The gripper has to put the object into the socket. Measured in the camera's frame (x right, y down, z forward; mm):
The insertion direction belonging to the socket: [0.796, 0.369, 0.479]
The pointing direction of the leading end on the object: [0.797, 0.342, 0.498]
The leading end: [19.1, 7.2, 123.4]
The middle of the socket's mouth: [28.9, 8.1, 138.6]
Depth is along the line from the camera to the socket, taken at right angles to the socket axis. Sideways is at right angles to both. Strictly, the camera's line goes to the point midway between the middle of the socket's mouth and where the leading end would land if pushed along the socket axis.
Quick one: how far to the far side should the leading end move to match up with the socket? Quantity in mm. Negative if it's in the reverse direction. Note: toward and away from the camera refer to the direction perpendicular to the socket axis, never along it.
+9.1
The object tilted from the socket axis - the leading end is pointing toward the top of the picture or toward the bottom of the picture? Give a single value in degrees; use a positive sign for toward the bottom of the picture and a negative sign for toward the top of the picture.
-1
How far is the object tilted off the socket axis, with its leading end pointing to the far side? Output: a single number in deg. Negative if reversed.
+1
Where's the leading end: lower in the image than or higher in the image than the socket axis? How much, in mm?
3.1 mm lower
